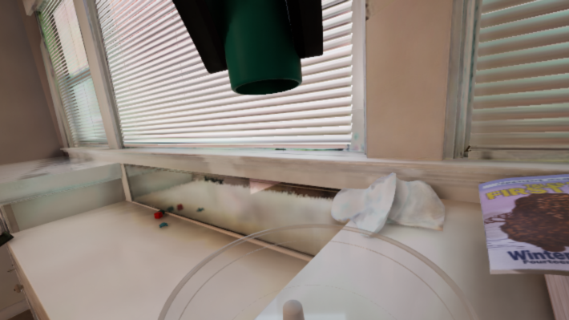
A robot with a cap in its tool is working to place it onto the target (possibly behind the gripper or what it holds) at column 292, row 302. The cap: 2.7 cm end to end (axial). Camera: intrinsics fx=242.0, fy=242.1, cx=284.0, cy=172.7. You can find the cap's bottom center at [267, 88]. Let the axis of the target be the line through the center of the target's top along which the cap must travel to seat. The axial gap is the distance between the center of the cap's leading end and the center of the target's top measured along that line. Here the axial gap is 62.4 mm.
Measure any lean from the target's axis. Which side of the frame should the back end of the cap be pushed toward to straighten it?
Right

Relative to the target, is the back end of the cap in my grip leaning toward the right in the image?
No

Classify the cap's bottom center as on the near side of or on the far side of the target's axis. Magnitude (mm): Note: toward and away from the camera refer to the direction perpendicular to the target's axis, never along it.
far side, 3.9 mm

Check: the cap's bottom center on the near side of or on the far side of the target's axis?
far side

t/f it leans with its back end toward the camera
false

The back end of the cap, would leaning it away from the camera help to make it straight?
No
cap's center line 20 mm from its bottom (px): [257, 5]
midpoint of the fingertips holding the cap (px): [266, 45]
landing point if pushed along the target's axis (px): [288, 294]
